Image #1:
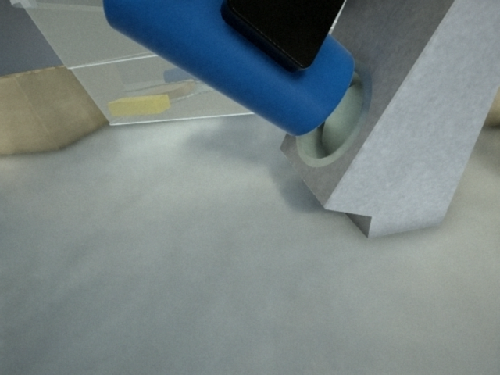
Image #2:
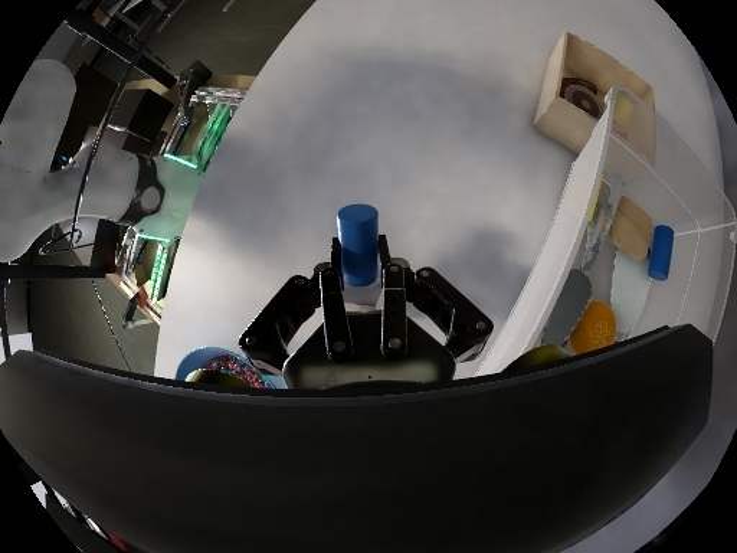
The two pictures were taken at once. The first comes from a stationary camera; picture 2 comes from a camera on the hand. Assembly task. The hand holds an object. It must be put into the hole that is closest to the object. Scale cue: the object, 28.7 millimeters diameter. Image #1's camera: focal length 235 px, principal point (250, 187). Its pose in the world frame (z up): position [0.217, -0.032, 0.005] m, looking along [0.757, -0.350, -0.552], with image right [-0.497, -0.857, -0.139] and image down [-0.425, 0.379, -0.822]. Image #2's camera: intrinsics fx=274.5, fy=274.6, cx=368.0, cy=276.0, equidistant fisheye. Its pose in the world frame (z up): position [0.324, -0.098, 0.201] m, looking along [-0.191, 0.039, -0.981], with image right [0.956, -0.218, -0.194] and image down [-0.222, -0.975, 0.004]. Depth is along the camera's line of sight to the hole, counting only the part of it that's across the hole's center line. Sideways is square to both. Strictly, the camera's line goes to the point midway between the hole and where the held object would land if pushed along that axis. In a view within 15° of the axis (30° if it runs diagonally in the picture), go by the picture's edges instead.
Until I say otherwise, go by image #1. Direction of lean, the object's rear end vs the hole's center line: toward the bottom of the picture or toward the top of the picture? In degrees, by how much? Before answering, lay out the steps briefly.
Leading end at (317, 96)
30 mm back along its center line: (236, 38)
If it were straight, that would be at (228, 63)
The difference has a component of 26.6 px toward the top of the picture
At about 4.16 px/mm, that's 26.6 / 4.16 = 6.4 mm
Its rear end leans asin(6.4 / 30) = 12° that way, so its leading end points toward the bottom of the picture
=> 12° up
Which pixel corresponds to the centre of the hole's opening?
(326, 115)
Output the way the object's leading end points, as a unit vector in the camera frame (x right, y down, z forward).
[0.84, 0.37, 0.40]
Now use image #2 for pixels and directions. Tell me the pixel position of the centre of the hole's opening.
(361, 279)
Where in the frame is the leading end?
(360, 275)
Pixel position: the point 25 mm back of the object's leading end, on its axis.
(359, 250)
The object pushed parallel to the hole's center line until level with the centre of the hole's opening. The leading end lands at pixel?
(361, 281)
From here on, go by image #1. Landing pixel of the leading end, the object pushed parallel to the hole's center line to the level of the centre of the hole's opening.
(331, 102)
